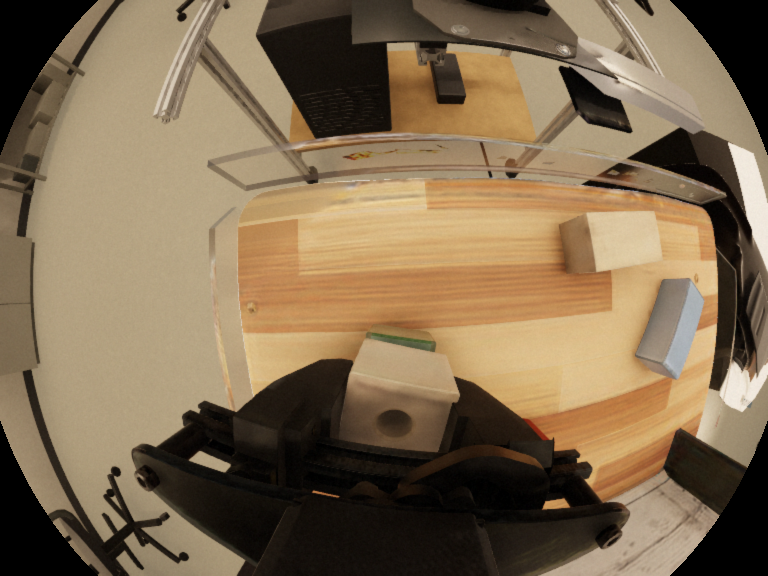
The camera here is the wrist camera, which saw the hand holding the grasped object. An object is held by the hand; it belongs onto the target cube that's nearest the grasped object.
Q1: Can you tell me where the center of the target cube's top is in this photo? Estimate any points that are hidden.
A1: (396, 371)

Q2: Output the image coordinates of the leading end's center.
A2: (397, 380)

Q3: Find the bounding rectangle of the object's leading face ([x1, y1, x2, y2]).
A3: [351, 336, 447, 418]

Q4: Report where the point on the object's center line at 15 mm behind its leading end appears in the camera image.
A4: (395, 402)

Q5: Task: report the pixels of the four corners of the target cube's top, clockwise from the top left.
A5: (366, 331), (437, 341), (424, 407), (357, 398)

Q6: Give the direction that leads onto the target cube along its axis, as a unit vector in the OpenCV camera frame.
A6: [0.05, 0.00, 1.00]

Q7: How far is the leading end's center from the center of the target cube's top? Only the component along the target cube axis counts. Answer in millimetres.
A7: 11.5 mm

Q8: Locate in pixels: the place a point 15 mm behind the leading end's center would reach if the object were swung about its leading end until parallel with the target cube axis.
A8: (396, 395)

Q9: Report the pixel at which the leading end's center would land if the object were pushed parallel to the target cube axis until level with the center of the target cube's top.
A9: (397, 371)

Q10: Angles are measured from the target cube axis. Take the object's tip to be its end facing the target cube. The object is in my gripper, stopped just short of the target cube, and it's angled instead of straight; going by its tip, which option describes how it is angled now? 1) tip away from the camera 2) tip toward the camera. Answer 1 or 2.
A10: 2

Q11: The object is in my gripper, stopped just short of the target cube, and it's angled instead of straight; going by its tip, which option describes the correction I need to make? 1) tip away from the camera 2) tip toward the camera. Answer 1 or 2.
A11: 1

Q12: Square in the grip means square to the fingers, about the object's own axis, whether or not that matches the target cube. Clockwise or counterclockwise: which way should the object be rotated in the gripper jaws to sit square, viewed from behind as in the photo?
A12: Counterclockwise

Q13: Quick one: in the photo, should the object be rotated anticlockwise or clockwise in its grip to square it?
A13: It should be rotated anticlockwise in its grip.

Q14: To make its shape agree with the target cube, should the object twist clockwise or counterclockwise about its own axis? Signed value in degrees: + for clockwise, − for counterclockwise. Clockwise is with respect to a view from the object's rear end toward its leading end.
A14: -4.2

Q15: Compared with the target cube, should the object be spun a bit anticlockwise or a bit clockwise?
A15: anticlockwise

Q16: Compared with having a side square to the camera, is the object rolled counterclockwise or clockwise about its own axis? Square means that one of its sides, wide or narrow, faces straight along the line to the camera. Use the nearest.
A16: clockwise
